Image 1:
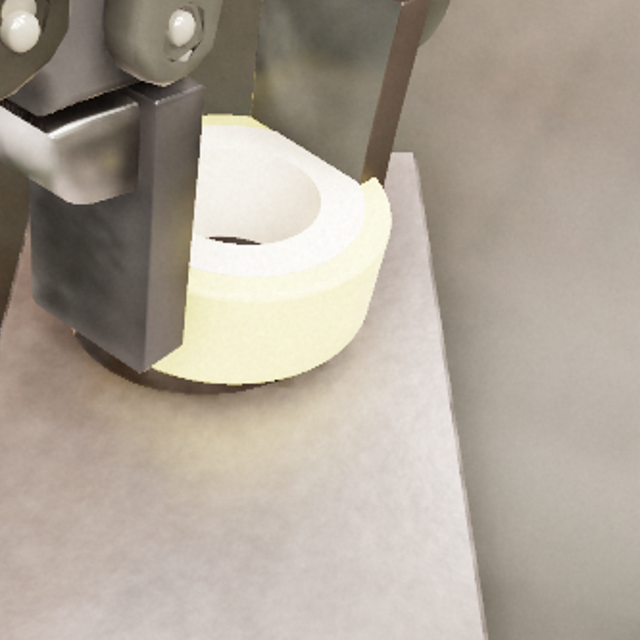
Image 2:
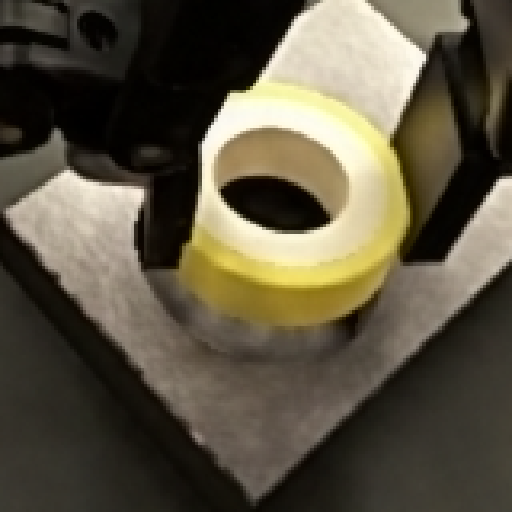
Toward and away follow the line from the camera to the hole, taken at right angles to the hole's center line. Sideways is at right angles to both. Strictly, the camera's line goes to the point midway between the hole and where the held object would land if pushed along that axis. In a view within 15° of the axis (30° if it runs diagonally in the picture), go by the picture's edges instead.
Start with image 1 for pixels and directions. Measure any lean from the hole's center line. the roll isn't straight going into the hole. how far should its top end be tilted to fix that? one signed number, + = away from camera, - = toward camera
-3°
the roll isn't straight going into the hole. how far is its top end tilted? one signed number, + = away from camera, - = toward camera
+3°
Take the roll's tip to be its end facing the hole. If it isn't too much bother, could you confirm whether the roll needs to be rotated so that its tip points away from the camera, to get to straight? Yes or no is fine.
Yes
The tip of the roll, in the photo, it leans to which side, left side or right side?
left
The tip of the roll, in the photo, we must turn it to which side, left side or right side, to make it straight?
right
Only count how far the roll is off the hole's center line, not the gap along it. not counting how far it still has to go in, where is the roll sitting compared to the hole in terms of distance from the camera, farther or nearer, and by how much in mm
nearer, 3.3 mm
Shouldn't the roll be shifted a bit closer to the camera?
No
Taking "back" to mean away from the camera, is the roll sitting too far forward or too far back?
too far forward
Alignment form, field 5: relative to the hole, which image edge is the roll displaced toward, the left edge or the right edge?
Right edge
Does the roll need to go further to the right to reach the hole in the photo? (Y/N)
N
